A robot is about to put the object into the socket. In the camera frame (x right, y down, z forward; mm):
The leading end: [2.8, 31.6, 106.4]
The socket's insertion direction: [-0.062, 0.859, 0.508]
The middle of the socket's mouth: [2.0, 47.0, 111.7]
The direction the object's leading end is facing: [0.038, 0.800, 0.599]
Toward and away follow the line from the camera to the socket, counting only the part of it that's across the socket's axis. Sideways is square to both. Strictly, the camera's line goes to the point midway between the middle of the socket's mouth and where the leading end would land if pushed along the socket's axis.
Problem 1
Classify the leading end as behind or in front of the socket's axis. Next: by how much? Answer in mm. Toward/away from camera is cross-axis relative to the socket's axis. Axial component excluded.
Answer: 3.2 mm behind

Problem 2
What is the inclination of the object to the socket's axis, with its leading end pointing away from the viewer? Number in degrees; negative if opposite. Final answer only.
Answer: 7

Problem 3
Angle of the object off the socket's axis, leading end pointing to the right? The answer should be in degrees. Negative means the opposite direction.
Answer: 5
